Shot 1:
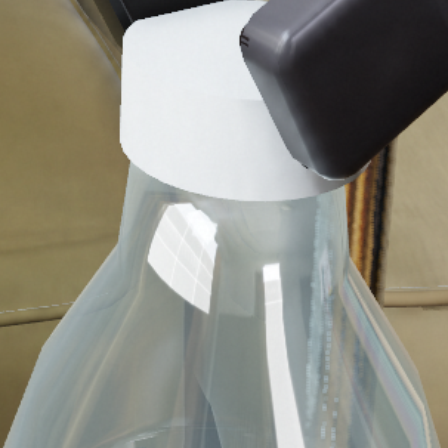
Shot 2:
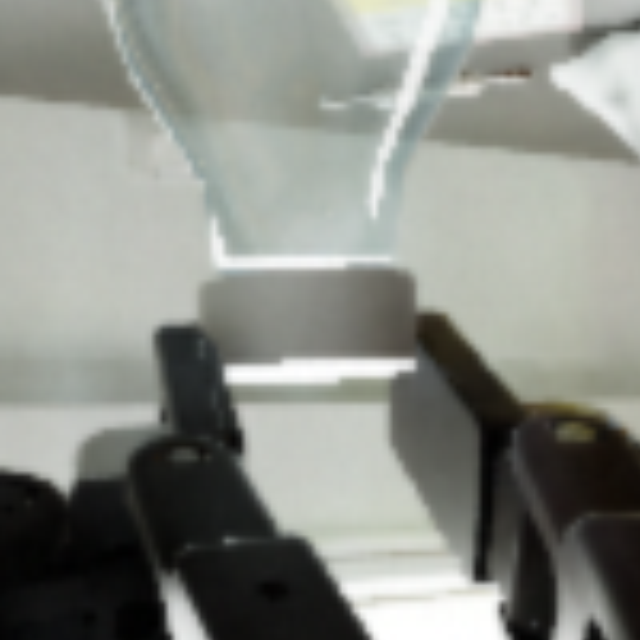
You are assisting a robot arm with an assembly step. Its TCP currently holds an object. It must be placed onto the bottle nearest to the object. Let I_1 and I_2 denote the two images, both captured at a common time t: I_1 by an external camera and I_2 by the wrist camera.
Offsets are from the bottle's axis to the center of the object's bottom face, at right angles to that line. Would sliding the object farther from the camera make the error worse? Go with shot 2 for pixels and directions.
No
